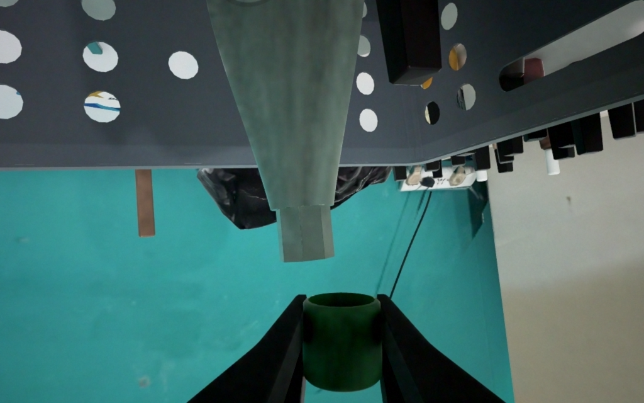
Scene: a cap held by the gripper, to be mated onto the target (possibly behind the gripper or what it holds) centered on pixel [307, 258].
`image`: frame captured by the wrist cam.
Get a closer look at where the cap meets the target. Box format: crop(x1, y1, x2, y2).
crop(240, 183, 460, 403)
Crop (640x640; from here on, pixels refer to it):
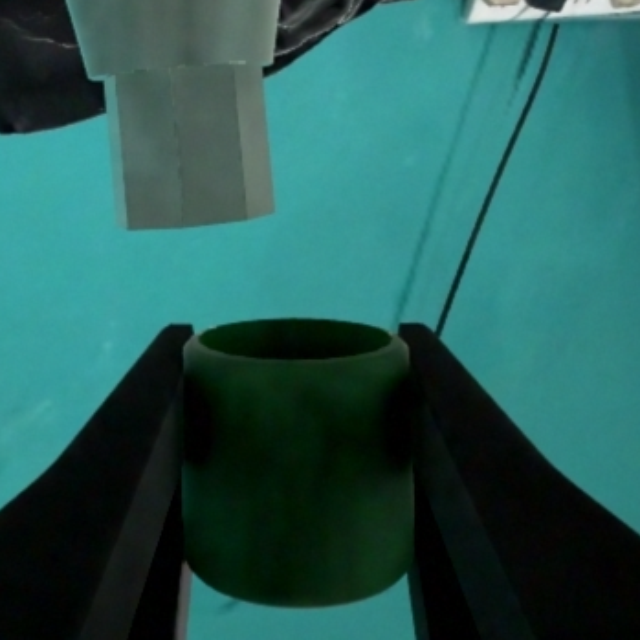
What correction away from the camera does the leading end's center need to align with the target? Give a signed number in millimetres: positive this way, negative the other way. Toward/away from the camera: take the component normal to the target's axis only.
11.6
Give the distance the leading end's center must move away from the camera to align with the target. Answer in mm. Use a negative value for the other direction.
11.6
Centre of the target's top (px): [195, 219]
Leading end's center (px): [294, 336]
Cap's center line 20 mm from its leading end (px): [297, 540]
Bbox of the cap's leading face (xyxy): [181, 314, 408, 364]
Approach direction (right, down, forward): [-0.09, -0.99, 0.07]
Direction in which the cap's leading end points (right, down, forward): [-0.01, -1.00, 0.06]
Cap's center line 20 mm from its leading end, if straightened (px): [314, 540]
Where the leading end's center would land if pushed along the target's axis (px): [283, 221]
